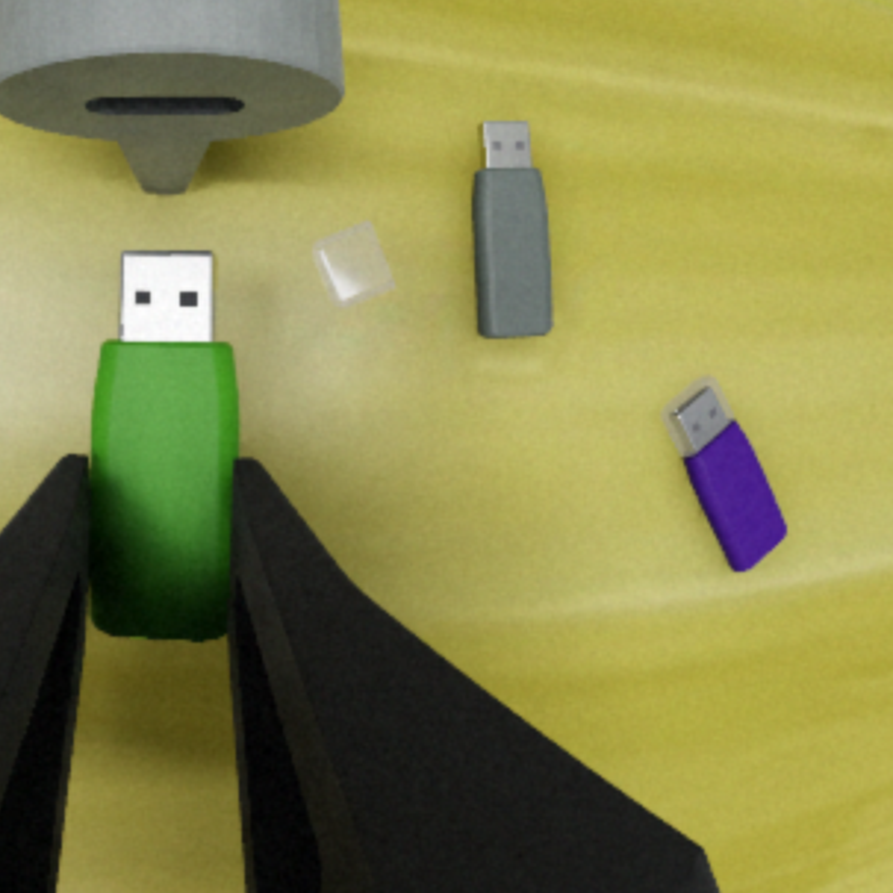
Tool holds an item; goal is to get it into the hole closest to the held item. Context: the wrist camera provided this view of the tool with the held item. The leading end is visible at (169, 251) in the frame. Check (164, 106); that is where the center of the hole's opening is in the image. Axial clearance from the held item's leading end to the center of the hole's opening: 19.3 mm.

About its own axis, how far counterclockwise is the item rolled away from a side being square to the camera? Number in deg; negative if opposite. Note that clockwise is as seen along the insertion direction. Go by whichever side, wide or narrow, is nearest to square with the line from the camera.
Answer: 8.2

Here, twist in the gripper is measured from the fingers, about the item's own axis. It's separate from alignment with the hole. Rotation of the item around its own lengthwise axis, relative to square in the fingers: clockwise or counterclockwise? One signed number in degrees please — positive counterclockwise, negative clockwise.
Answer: 8.6

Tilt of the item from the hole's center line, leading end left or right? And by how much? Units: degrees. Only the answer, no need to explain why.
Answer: right, 1.5°

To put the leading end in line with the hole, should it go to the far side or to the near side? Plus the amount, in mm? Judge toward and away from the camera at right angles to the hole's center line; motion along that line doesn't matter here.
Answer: 0 mm

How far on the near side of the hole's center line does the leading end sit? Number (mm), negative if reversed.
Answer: 0

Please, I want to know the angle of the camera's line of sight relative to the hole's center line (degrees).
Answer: 75.7°

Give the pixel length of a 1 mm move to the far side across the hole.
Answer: 1.9

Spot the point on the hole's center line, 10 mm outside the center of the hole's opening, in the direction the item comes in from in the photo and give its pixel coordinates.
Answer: (165, 180)

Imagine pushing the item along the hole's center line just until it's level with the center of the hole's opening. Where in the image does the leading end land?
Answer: (168, 105)

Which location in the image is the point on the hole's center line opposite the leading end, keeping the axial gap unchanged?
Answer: (165, 251)

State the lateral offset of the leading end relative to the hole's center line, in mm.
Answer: 1 mm
